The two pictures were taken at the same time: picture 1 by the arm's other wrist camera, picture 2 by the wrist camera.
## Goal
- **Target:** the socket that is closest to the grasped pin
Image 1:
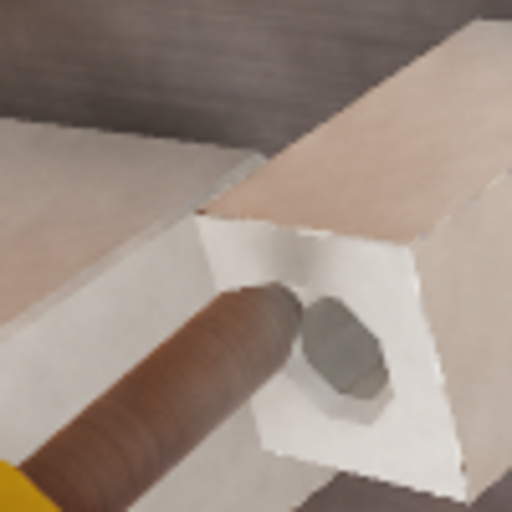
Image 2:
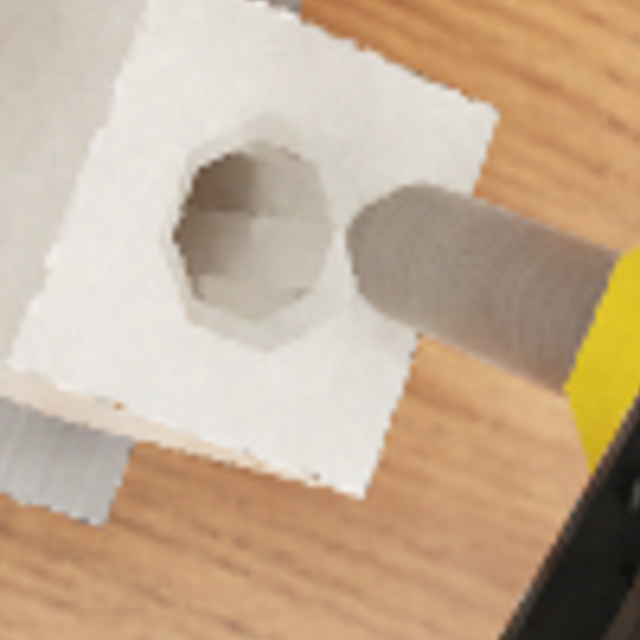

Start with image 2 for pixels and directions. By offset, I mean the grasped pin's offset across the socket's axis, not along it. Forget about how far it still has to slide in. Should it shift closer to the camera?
Yes

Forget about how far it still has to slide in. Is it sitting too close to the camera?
No

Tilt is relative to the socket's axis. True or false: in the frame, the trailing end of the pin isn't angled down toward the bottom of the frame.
False

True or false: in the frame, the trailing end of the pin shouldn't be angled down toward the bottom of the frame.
True

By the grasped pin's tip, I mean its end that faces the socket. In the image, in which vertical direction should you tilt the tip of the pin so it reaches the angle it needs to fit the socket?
Down
